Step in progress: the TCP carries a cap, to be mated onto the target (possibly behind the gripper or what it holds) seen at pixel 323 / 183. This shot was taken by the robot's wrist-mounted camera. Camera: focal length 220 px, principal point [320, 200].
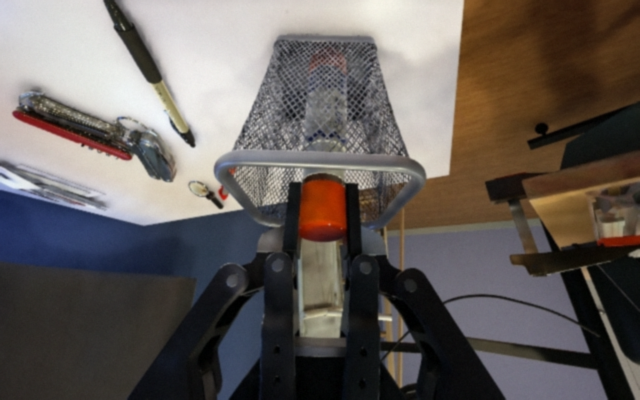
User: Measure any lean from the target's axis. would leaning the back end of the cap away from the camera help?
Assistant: yes

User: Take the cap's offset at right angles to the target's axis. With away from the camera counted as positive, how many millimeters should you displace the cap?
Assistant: -4.2 mm
